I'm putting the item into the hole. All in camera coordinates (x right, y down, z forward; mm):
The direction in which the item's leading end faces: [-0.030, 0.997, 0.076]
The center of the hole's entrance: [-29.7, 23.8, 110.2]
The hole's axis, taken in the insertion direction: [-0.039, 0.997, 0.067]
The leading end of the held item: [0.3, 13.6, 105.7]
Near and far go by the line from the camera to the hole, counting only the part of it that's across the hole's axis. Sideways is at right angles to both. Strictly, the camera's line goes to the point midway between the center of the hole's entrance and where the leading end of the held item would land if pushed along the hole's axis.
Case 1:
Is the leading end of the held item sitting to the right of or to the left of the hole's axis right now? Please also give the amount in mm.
28.8 mm right
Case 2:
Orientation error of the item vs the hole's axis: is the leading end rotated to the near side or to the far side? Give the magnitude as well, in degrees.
0.4 deg to the far side
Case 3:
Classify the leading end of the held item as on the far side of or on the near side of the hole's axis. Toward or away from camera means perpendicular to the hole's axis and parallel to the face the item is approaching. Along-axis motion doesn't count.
Near side
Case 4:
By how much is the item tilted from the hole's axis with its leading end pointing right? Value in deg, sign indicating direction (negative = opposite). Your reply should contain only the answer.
+0.6
